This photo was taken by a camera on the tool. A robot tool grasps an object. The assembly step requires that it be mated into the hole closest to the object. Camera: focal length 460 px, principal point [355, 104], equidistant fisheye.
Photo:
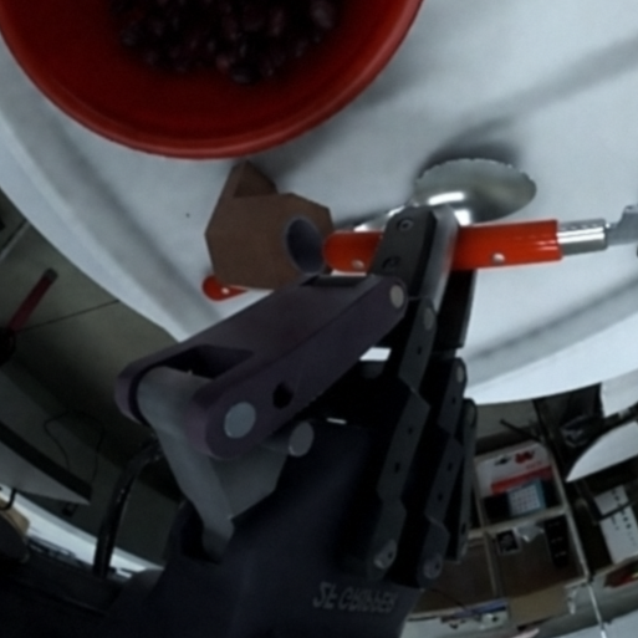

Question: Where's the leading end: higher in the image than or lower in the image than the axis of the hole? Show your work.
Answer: Leading end at [326, 253], hole at [306, 246]
Gap along the axis ≈ 2.6 mm
Pushed straight in, it lands at [321, 253]
Its miss has a component of 6.1 px toward the bottom of the picture
Scale that way ≈ 2.6 px/mm
Offset = 6.1 / 2.6 = 2.3 mm
So: Lower
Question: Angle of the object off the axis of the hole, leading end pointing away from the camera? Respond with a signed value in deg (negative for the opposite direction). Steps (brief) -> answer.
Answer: If it were straight, the object would be seen about 49° from end-on
It's seen about 54° from end-on
Its back end leans 54 - 49 = 5° further from the camera, so its leading end points nearer to the camera
So: -5
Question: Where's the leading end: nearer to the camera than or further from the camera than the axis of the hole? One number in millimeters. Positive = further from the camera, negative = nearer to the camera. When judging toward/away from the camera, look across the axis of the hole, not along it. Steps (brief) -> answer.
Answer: Leading end at [326, 253], hole at [306, 246]
Gap along the axis ≈ 2.6 mm
Pushed straight in, it lands at [321, 253]
Its miss has a component of 15.3 px further from the camera
Scale that way ≈ 1.77 px/mm
Offset = 15.3 / 1.77 = 8.6 mm
So: 8.6
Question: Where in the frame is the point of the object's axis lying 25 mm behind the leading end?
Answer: [383, 252]
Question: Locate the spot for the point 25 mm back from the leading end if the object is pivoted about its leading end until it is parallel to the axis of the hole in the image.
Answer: [381, 252]
